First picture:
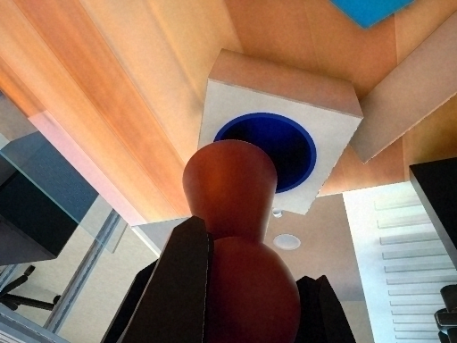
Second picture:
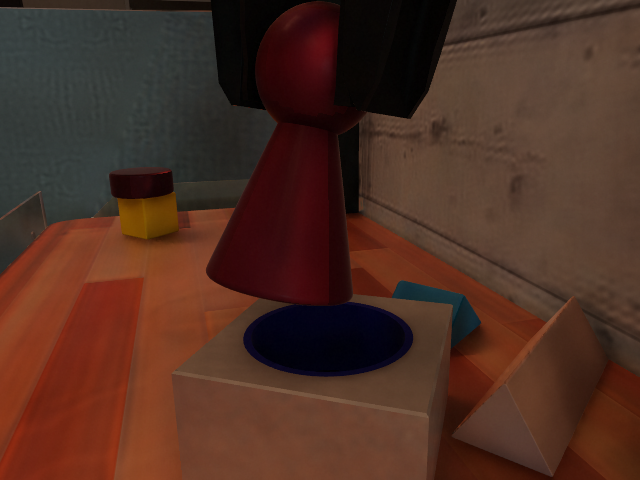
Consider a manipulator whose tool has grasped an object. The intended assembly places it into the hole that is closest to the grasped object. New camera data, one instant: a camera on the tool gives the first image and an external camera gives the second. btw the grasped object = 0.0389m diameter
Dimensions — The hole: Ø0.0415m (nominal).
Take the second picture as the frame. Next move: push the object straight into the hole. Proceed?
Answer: No. Tilt the object's back end 12 deg left and 9 deg toward the camera, pivoting on its leading end. Move the object 13 mm right. Then slide it straight in.
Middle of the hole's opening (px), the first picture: (262, 158)
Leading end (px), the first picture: (229, 180)
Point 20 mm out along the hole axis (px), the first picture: (259, 190)
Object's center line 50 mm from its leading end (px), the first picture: (236, 283)
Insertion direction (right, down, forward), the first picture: [0.16, -0.66, 0.73]
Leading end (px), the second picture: (279, 285)
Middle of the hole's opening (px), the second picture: (327, 332)
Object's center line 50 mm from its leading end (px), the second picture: (314, 94)
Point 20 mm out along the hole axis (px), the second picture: (326, 262)
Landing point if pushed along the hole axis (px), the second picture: (281, 334)
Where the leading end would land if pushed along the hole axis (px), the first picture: (234, 159)
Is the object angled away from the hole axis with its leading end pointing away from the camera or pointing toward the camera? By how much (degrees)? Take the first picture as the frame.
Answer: Away, 11 deg
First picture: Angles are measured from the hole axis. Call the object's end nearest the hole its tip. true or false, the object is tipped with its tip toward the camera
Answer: false
